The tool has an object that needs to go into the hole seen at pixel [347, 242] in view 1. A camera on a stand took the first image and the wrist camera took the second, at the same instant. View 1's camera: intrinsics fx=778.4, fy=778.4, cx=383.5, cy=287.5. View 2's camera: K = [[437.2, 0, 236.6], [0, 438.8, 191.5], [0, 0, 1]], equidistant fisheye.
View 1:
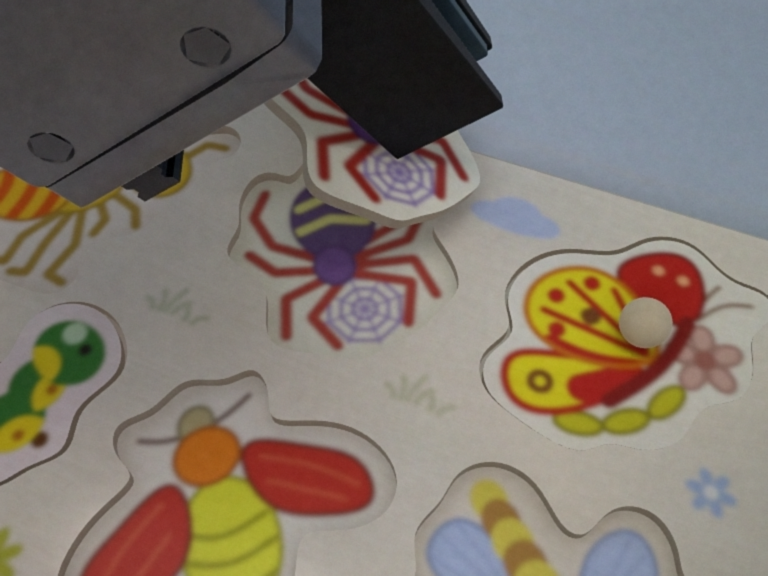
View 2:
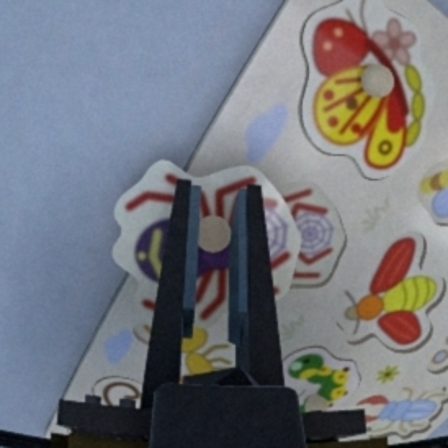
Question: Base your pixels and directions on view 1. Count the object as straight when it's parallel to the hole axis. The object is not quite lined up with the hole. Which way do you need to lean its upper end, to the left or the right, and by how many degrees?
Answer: To the left, 23°
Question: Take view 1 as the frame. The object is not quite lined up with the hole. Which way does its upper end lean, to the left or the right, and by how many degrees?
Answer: To the right, 23°
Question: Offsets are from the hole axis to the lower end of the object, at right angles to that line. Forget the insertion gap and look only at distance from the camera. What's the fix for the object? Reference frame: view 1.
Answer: Move it toward the camera.
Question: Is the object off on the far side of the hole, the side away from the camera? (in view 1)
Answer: Yes
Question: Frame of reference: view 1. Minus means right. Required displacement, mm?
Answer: 8 mm
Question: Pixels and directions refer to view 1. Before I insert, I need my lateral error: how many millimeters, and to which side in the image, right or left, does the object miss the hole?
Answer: 8 mm, right
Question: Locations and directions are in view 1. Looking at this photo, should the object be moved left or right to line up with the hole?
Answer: It should be moved left.
